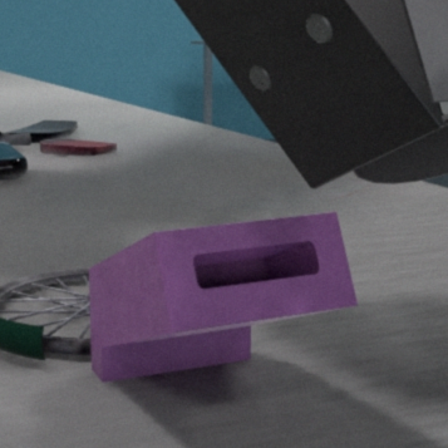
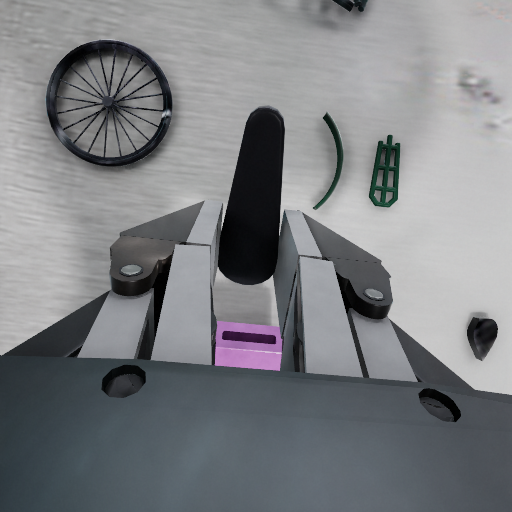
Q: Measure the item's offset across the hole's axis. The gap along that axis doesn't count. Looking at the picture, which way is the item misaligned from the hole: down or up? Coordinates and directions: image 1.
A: Up
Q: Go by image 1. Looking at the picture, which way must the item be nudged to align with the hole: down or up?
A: Down
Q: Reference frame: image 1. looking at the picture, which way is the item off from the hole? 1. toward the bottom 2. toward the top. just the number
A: 2
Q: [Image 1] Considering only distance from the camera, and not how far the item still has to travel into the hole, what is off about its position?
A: It is too far from the camera
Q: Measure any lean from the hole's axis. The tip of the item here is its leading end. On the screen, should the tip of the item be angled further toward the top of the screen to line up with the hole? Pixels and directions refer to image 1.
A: Yes
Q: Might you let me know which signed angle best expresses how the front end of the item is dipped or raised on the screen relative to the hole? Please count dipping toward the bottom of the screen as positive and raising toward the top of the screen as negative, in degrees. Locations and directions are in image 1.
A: +12.0°
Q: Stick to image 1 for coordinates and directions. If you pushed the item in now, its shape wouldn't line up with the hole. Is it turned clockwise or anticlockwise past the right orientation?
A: It's turned clockwise past it.
